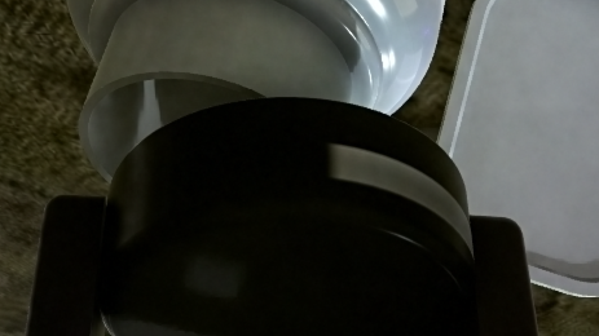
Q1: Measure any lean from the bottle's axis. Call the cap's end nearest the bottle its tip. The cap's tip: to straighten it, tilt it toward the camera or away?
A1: Toward, by 3°.
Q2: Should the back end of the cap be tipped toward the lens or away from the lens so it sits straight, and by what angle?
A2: Away from the lens, 3°
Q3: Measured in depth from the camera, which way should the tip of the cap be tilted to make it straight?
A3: Toward the camera
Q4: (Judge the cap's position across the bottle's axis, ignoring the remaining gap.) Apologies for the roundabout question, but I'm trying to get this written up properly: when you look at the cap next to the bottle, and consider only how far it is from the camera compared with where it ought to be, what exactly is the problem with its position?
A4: It's too close to the camera
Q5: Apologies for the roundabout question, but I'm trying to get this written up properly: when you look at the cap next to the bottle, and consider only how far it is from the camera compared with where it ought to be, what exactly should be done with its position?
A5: Move it farther from the camera
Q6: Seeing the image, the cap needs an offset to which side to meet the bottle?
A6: The left
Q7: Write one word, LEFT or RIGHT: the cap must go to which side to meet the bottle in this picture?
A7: LEFT
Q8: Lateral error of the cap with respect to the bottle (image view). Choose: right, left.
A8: Right
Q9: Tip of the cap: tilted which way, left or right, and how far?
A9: 11° to the left
